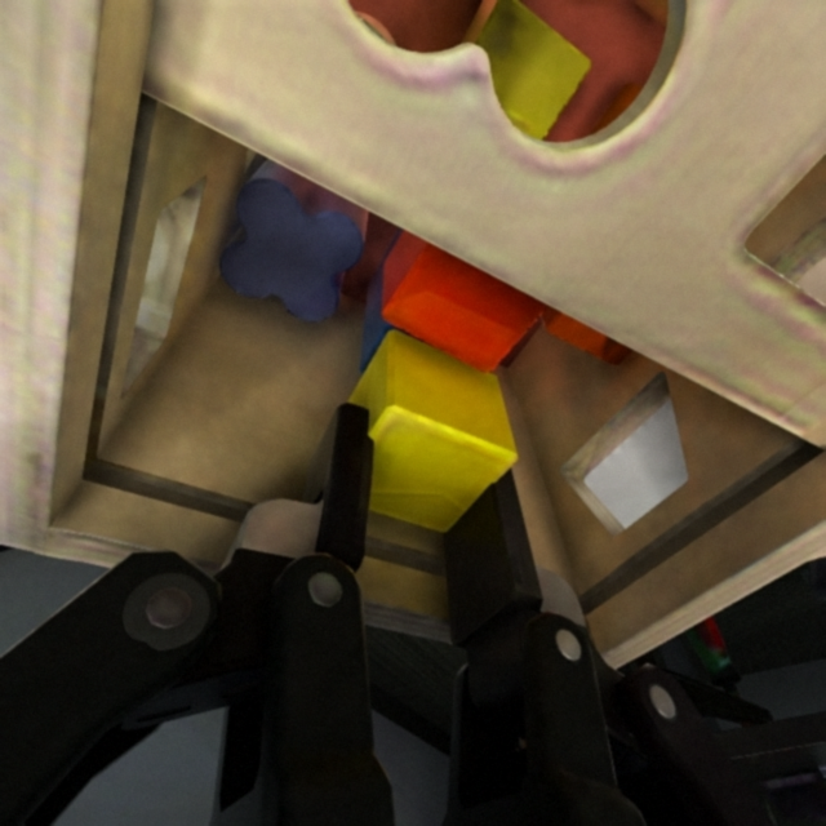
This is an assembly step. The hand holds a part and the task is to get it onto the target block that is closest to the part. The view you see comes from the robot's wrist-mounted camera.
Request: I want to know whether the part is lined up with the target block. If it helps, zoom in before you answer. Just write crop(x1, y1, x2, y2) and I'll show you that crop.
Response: crop(250, 150, 580, 480)
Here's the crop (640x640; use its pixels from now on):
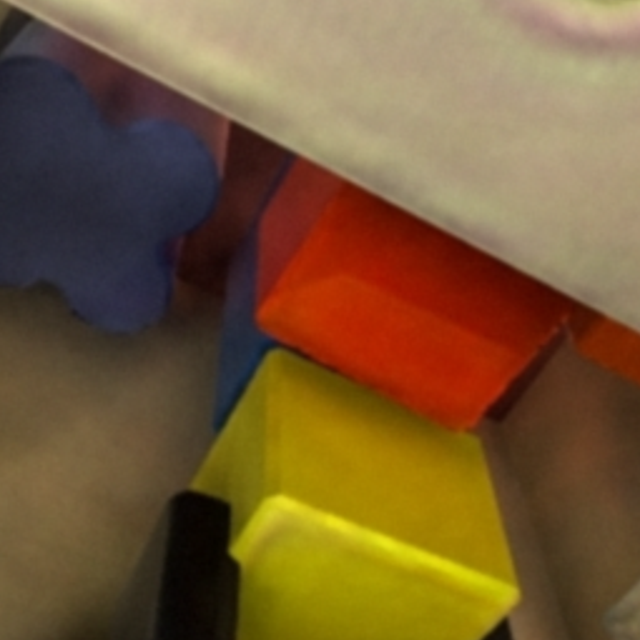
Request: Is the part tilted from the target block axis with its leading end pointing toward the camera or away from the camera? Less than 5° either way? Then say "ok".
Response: ok
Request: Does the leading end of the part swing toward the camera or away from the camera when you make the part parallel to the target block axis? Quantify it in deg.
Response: Away, 1.8°
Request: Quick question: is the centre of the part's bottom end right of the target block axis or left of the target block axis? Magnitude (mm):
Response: Left, 2.9 mm
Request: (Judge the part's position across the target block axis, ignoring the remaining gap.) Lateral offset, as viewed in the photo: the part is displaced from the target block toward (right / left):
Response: Left
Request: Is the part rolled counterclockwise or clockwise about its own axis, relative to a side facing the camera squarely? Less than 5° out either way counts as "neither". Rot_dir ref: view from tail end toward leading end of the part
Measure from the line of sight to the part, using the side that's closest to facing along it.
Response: Clockwise
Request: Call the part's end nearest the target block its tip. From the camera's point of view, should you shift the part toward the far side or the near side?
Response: The far side
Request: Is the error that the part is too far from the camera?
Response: No
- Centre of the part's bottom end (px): (324, 476)
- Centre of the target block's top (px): (340, 401)
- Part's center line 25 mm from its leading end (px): (331, 619)
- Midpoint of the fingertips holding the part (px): (311, 592)
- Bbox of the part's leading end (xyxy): [171, 340, 487, 584]
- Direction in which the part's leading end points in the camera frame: [-0.02, -0.66, 0.75]
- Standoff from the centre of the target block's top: 21.4 mm
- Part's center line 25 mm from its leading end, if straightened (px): (333, 614)
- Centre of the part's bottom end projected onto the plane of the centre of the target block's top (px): (319, 388)
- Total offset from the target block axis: 3.8 mm
